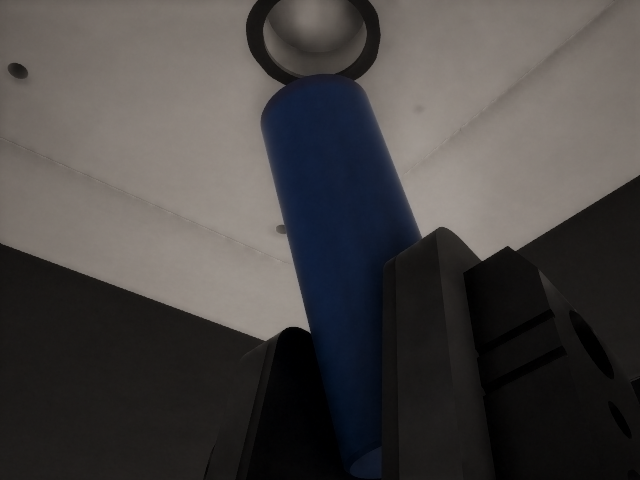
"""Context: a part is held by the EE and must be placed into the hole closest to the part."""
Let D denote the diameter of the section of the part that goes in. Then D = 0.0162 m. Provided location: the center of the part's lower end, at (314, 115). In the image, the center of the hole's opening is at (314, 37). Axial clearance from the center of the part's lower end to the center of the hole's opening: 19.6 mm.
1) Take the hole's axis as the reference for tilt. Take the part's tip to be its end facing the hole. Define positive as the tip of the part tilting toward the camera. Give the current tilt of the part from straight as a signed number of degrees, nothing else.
3.4
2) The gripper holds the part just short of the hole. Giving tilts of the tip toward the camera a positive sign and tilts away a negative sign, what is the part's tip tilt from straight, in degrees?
+3.4°
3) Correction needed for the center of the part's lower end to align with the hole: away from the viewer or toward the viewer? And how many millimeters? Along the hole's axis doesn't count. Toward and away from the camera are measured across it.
0.2 mm away
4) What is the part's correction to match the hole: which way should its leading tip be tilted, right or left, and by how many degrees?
Right, 13.9 degrees
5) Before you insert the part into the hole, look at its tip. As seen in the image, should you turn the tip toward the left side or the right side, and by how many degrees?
The right side, 13.9 degrees
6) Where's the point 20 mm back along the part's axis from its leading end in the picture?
(348, 224)
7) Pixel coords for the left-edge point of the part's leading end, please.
(259, 122)
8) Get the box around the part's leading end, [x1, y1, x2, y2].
[260, 71, 368, 154]
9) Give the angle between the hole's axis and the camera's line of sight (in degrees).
34.0
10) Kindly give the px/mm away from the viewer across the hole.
5.3
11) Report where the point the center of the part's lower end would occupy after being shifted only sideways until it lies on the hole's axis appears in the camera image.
(311, 116)
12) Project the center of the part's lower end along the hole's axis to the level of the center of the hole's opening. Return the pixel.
(318, 36)
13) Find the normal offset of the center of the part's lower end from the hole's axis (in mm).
0.6
